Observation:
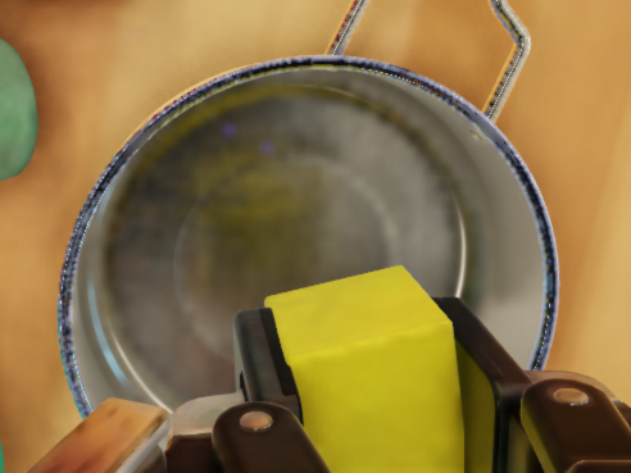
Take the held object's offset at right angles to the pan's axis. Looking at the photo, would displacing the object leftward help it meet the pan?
Yes

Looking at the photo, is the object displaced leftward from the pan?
No

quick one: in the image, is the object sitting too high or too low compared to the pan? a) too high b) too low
b
